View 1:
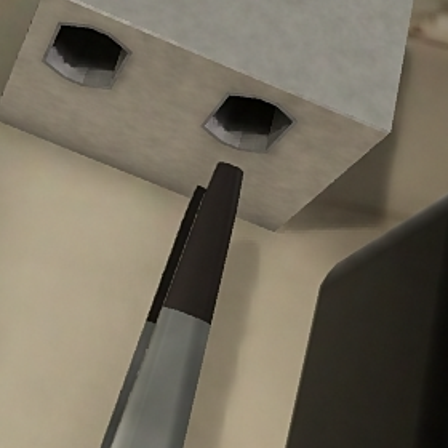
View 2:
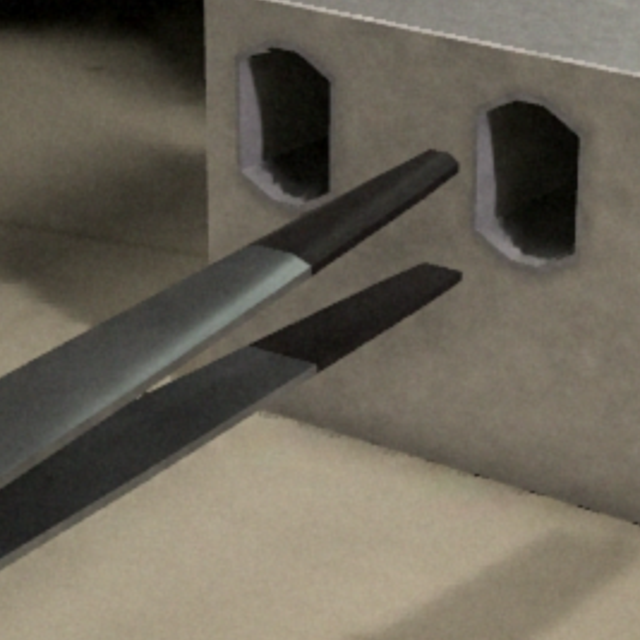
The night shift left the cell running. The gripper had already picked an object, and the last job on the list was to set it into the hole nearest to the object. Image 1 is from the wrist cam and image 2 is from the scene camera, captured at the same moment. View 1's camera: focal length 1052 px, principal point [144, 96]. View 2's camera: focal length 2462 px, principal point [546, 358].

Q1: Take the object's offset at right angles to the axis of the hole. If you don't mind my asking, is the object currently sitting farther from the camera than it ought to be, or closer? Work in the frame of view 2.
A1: farther

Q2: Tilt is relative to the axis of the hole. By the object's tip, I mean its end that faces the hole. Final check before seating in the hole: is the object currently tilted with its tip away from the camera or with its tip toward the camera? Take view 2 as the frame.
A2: It is tilted with its tip 2° toward the camera.

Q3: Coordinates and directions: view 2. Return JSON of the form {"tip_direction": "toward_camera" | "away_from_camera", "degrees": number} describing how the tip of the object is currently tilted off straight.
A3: {"tip_direction": "toward_camera", "degrees": 2}

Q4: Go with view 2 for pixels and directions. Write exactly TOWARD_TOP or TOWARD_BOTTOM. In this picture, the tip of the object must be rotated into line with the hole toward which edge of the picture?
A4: TOWARD_BOTTOM
